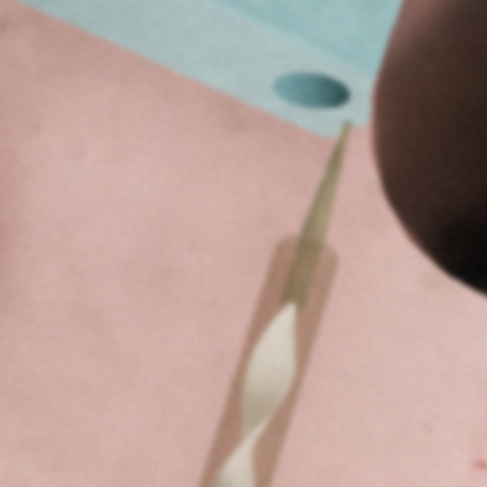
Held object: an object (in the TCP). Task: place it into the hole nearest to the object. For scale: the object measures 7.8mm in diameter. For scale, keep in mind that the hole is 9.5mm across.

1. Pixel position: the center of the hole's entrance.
(311, 91)

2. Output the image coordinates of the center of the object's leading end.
(348, 121)

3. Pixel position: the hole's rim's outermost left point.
(272, 85)

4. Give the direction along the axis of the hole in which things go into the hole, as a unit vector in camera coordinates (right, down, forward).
[0.19, -0.97, 0.18]

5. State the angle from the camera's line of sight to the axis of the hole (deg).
64°

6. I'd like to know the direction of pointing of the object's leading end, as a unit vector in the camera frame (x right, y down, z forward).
[0.31, -0.92, 0.23]

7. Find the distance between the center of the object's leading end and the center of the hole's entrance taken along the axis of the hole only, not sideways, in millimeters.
4.2 mm

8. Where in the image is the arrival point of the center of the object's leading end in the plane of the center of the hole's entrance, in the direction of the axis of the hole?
(354, 89)

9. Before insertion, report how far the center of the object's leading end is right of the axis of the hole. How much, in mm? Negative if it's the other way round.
+5.0

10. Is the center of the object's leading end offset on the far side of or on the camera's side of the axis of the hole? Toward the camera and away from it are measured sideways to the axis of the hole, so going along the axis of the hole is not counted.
camera's side

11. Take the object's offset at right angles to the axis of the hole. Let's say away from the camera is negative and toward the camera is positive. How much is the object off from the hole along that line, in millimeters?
+2.2 mm

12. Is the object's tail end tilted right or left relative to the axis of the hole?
left

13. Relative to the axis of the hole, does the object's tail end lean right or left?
left

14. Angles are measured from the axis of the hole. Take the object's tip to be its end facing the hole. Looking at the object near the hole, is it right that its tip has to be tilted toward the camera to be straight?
Yes

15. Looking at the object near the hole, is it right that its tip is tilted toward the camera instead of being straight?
No
